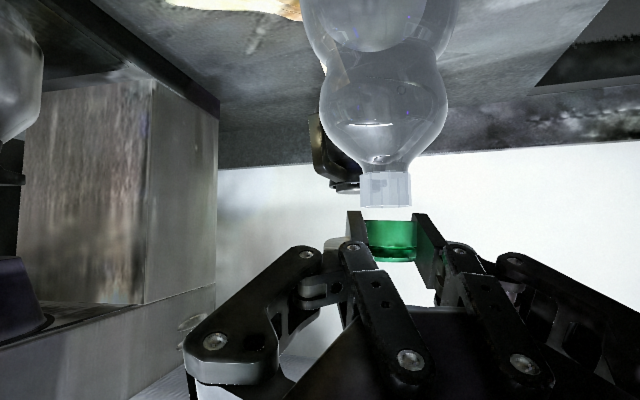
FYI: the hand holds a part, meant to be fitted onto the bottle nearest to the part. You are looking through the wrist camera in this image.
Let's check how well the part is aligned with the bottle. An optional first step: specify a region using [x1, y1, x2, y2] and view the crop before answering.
[350, 180, 450, 280]
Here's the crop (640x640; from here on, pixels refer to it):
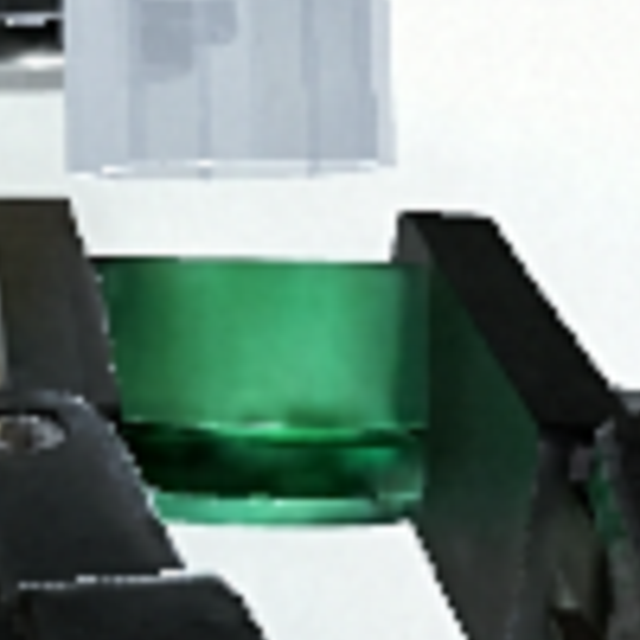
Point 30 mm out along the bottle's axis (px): (243, 566)
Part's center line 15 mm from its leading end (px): (233, 446)
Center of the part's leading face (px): (234, 259)
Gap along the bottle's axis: 6.5 mm
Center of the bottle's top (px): (230, 172)

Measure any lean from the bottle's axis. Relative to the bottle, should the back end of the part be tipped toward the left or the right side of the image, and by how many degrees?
Toward the right side, 2.2 degrees

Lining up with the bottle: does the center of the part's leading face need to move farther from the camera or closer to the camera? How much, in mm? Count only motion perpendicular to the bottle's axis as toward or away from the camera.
Unclear from this view: probably between 19.0 mm closer and 10.0 mm farther. I'd look again from closer, or from another side.

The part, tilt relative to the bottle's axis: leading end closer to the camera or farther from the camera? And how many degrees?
Closer, 0.5°
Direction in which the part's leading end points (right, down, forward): [0.02, -1.00, 0.08]
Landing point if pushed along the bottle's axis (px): (232, 180)
